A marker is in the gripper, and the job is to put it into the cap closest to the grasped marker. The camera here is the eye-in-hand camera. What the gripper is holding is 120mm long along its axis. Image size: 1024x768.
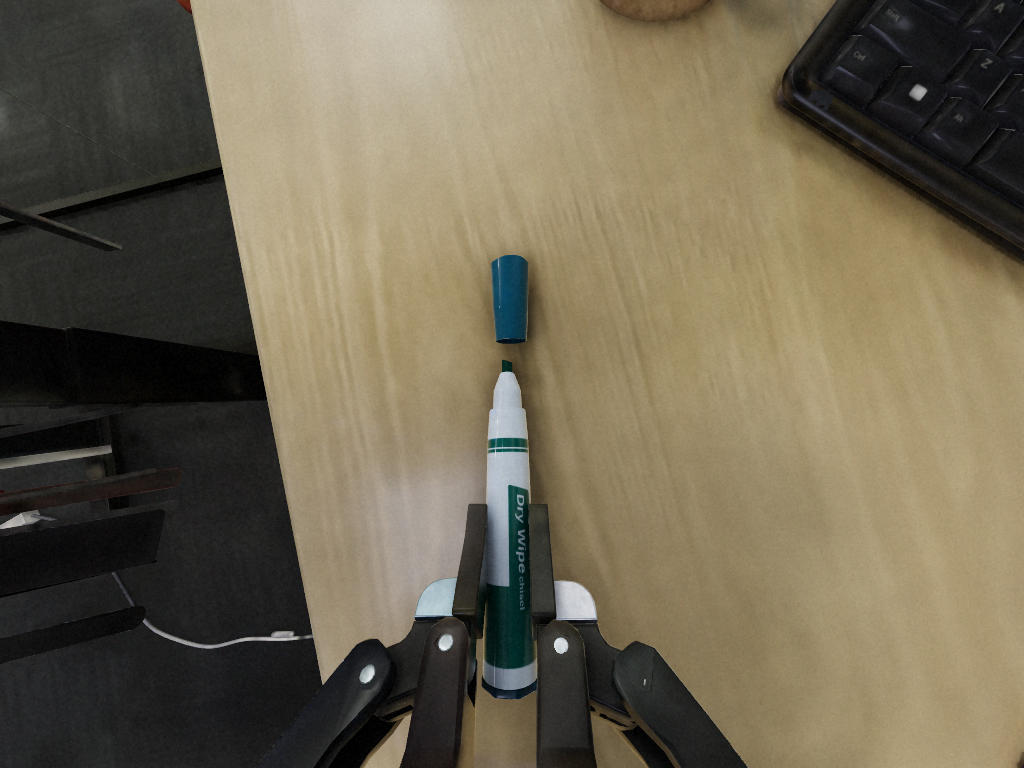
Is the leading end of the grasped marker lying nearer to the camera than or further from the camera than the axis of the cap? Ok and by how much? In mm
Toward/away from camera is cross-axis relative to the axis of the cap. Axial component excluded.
Hard to tell from this view: somewhere between 2.0 mm nearer and 8.0 mm further. A closer look or another angle would help.
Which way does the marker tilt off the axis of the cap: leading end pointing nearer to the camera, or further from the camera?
Further
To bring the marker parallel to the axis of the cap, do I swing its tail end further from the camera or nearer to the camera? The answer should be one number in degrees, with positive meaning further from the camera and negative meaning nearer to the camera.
15
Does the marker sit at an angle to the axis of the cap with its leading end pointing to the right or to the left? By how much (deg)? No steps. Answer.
Right, 1 degree
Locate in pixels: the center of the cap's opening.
(511, 341)
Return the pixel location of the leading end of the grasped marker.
(505, 359)
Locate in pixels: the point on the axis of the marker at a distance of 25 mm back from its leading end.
(506, 412)
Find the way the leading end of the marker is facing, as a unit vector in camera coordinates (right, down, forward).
[-0.01, -0.95, 0.30]
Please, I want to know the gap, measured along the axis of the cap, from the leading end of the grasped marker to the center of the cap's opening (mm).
7.4 mm
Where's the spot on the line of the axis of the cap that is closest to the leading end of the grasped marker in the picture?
(511, 357)
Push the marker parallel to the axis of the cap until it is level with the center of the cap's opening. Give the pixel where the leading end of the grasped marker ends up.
(505, 343)
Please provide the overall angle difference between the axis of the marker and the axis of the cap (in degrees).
15 degrees
